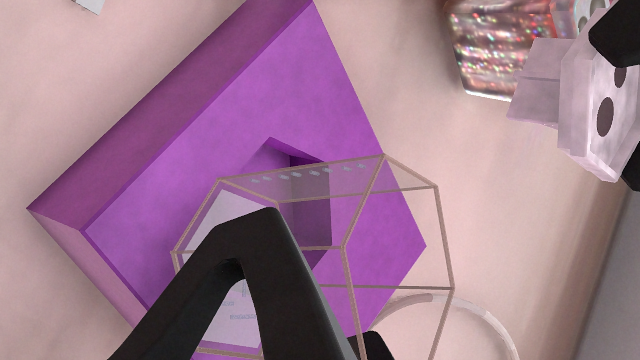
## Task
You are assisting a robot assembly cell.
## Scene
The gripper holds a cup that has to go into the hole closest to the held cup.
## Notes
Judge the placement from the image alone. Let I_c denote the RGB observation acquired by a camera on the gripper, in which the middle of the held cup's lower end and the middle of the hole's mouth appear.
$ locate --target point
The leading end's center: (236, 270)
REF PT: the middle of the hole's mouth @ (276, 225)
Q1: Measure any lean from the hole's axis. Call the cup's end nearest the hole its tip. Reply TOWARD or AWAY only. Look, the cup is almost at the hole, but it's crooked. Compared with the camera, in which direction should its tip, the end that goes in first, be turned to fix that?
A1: AWAY

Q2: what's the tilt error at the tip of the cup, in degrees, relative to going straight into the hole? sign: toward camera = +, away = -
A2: +5°

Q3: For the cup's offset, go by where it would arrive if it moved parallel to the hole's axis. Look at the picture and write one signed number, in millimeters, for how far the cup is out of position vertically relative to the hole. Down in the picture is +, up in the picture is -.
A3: +13 mm

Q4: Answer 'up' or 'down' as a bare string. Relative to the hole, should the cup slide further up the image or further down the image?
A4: up

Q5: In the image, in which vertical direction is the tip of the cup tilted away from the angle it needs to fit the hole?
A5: Down

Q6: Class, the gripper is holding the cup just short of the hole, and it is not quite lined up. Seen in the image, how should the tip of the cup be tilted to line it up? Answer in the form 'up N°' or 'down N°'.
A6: up 16°

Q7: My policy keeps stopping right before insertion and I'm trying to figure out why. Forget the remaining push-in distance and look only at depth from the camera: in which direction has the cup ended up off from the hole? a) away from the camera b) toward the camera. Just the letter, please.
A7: b

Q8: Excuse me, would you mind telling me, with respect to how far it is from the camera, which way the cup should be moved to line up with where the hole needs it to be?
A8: Farther from the camera
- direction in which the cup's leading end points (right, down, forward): [-0.83, 0.06, 0.55]
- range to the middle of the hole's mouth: 19.4 cm
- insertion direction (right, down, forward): [-0.72, -0.17, 0.67]
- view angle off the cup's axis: 50°
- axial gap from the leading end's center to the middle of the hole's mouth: 7 mm
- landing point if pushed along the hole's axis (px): (217, 263)
